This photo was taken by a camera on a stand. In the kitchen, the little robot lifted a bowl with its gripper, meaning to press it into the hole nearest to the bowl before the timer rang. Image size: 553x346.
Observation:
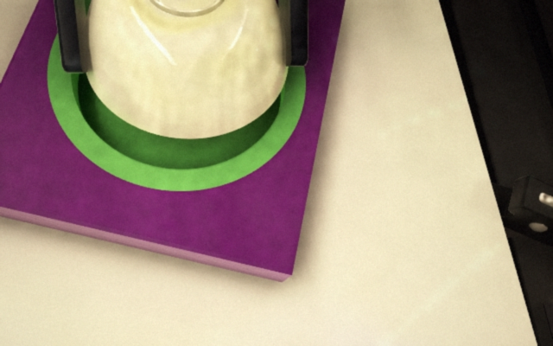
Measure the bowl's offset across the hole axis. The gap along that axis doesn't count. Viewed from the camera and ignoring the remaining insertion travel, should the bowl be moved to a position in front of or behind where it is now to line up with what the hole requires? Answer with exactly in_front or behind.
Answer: in_front
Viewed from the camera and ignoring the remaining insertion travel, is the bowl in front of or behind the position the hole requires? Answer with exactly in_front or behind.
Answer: behind
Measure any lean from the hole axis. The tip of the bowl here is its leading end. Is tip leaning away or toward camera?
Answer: toward
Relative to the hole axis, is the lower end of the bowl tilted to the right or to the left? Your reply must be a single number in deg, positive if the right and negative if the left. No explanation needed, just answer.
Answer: 1
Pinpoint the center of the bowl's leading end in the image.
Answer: [189, 52]
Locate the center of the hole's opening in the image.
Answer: [181, 71]
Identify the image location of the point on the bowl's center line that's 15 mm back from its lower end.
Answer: [188, 27]
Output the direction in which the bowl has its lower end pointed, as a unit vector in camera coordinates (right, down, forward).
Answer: [-0.13, 0.42, 0.90]
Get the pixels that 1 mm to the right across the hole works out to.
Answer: 2.5
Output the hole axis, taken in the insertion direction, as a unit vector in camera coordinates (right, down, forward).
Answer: [-0.15, 0.32, 0.93]
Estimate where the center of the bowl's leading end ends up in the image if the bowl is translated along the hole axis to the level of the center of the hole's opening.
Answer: [189, 59]
